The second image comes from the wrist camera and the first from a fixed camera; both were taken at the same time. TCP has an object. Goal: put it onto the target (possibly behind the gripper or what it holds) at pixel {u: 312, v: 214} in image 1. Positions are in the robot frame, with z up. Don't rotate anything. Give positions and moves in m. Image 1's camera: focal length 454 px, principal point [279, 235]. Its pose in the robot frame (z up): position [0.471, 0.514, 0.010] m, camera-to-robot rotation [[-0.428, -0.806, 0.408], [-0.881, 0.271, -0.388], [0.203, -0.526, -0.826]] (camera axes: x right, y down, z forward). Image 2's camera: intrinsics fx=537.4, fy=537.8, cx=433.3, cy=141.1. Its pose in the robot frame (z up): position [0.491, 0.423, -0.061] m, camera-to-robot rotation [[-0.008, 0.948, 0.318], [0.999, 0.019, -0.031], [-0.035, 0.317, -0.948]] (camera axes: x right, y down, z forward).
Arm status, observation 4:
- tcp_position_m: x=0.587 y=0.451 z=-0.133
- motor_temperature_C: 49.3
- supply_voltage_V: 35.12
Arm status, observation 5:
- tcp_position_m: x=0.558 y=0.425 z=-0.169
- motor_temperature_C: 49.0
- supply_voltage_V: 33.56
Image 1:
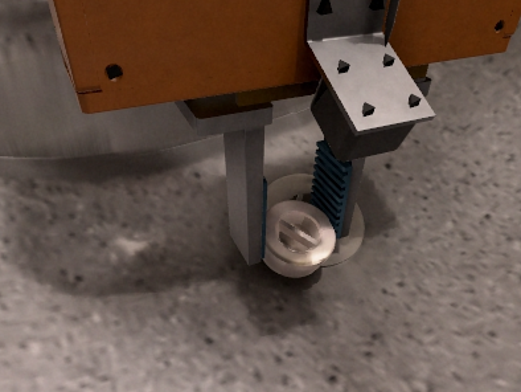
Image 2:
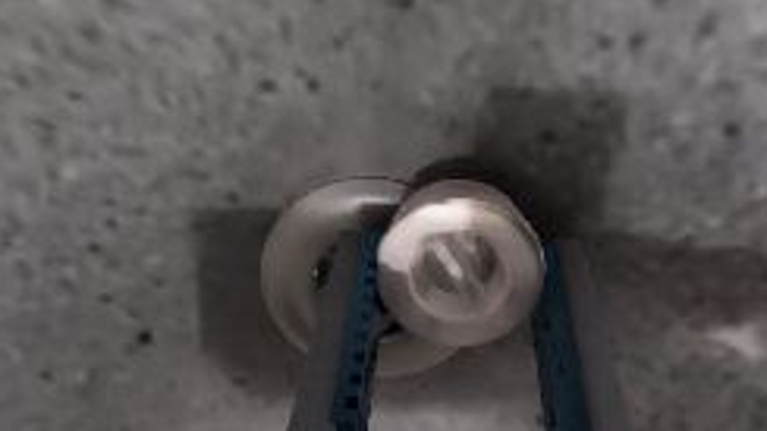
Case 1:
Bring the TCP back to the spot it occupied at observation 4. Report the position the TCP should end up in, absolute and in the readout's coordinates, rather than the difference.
x=0.587 y=0.451 z=-0.133
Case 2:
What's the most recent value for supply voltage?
33.56 V
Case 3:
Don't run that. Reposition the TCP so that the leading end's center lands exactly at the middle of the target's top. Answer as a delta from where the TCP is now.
x=0.015 y=-0.021 z=-0.001
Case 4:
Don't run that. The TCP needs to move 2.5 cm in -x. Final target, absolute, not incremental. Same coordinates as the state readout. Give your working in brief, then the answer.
Now at x=0.558 y=0.425 z=-0.169
Move by x=-0.025 y=0.000 z=0.000
x: 0.558 - 0.025 = 0.533
y: 0.425 + 0.000 = 0.425
z: -0.169 + 0.000 = -0.169
=> x=0.533 y=0.425 z=-0.169
